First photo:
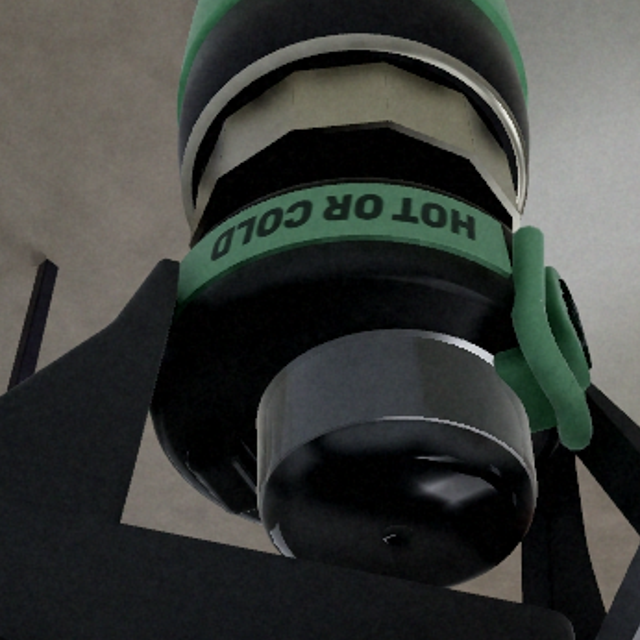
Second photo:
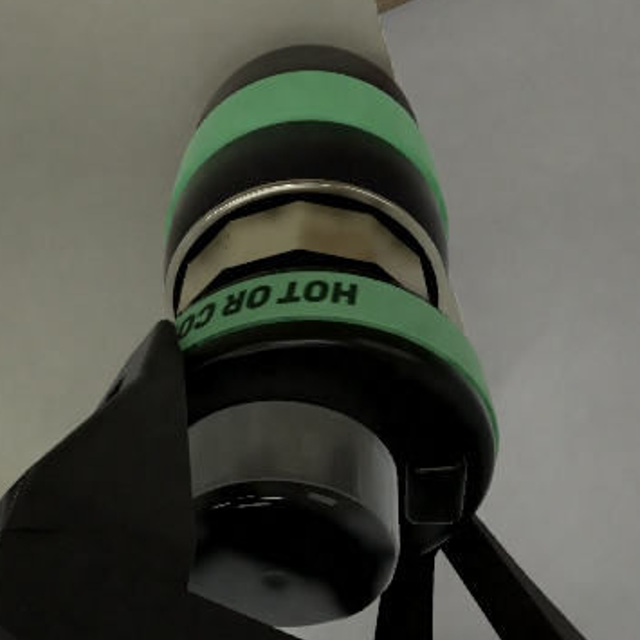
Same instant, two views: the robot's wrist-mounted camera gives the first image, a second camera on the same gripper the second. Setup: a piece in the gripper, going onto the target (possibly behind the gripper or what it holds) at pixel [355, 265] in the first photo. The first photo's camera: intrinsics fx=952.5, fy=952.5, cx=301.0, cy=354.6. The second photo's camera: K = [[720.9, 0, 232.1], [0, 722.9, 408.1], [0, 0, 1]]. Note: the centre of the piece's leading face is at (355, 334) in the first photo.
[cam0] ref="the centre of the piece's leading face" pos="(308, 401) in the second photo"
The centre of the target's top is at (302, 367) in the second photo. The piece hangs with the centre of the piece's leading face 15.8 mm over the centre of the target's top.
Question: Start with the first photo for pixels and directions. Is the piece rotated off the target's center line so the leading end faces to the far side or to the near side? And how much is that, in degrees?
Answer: 0 degrees
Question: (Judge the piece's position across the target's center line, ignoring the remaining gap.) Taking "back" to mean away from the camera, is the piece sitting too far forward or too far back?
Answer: too far back
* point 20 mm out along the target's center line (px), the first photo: (357, 334)
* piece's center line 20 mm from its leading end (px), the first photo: (358, 412)
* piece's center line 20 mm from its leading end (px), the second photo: (308, 469)
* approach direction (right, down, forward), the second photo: [0.08, -0.69, 0.72]
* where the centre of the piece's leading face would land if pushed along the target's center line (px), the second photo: (308, 356)
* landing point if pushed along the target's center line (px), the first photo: (353, 279)
